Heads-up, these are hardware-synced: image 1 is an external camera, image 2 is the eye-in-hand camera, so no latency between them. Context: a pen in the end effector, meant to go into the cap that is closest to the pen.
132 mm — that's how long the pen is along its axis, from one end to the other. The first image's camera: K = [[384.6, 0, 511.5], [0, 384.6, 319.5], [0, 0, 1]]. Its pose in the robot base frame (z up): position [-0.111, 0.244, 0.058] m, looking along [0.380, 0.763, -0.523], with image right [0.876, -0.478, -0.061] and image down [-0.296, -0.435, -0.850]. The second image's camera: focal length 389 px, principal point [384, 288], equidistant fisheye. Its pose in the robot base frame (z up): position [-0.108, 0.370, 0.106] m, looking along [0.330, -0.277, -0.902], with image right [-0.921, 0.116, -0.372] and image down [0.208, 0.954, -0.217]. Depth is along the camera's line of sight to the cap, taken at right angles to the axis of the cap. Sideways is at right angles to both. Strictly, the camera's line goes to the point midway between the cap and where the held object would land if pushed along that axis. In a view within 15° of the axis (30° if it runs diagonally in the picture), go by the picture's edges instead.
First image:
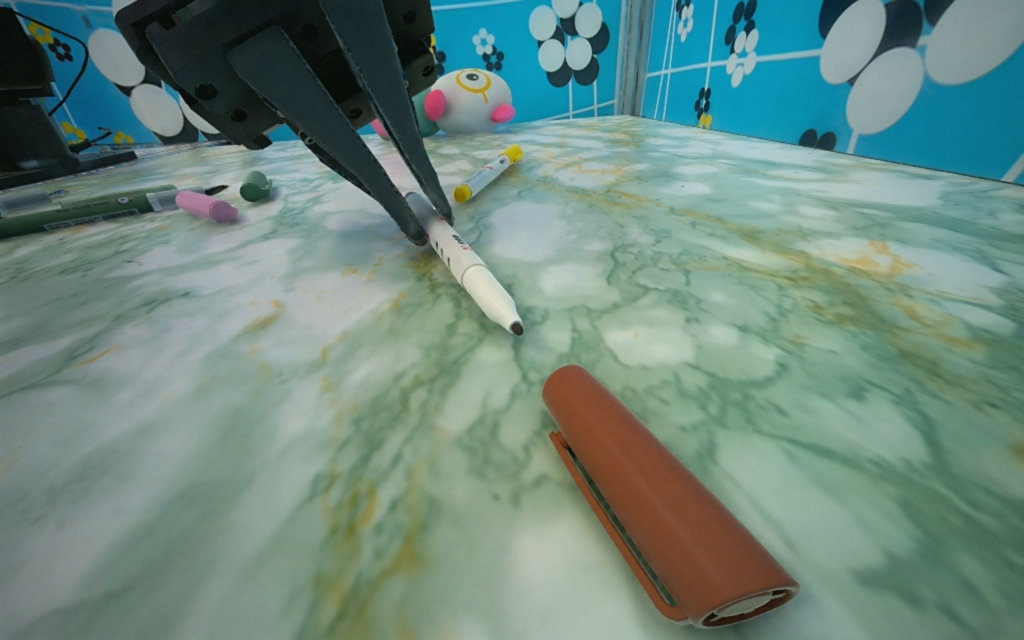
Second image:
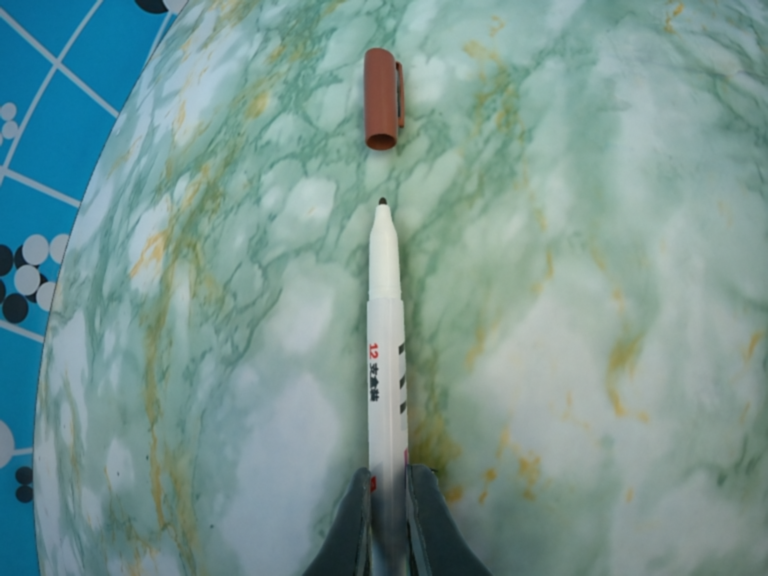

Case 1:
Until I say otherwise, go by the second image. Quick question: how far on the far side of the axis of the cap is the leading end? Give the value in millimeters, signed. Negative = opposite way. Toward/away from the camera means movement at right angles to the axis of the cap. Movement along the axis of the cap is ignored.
0
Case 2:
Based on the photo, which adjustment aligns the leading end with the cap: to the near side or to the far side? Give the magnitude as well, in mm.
0 mm
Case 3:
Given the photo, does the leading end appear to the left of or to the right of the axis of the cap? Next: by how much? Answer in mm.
0 mm
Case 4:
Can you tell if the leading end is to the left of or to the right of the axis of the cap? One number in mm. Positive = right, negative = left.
0
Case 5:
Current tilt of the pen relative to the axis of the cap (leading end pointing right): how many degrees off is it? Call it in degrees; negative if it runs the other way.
0
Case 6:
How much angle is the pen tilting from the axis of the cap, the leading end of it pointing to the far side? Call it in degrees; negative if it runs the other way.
3
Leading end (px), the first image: [521, 333]
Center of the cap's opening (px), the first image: [565, 386]
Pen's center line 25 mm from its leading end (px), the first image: [485, 289]
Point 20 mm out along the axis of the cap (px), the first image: [523, 336]
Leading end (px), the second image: [382, 197]
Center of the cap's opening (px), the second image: [381, 142]
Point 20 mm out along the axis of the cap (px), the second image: [382, 195]
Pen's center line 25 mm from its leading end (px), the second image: [384, 275]
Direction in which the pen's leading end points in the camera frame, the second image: [-0.02, -0.96, 0.27]
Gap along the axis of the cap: 21 mm
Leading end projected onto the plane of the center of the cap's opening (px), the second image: [381, 141]
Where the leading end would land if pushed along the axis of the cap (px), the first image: [563, 385]
